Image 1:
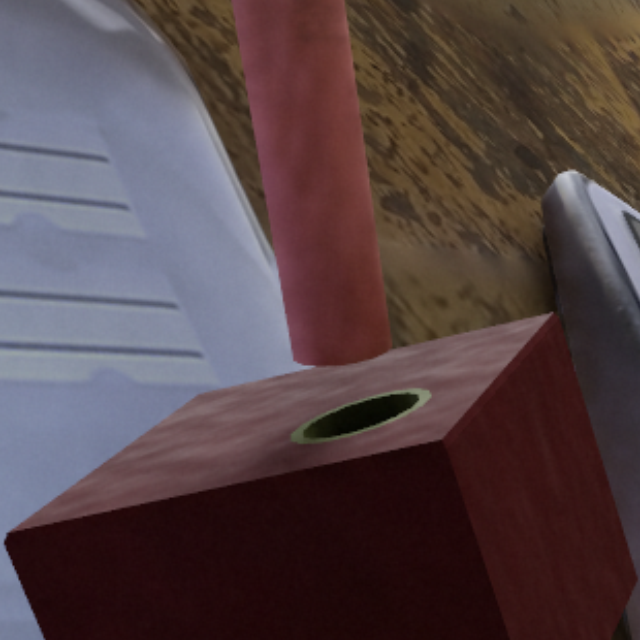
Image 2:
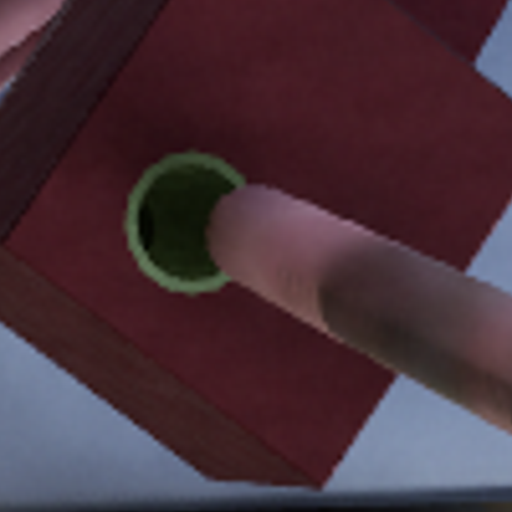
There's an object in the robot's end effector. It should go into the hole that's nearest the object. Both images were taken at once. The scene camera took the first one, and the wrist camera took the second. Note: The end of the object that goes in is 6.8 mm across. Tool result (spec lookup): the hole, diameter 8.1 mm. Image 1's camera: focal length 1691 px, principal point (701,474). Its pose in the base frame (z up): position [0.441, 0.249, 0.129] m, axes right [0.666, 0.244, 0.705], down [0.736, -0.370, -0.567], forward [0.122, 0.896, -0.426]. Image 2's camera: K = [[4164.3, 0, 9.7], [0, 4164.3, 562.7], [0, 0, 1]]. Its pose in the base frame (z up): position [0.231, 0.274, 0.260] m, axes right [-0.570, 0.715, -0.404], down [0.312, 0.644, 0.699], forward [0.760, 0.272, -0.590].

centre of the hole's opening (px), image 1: (360,415)
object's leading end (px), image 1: (345,365)
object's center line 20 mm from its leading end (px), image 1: (298,68)
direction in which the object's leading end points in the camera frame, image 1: [0.07, 0.93, 0.36]
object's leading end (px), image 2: (249,231)
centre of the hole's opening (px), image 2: (192,222)
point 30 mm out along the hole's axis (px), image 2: (362,210)
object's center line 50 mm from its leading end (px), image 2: (461,337)
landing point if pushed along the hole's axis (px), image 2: (233,233)
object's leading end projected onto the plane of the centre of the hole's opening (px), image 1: (358,405)
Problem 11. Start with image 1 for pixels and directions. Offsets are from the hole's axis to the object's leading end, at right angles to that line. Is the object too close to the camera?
No.
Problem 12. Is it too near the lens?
No
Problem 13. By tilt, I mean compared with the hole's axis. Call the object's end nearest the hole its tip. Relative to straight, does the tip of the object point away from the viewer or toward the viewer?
away
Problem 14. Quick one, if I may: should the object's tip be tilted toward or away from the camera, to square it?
Toward
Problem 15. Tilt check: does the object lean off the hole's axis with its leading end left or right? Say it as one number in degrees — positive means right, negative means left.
-10
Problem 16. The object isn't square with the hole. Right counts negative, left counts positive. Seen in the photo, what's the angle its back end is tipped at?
-10°
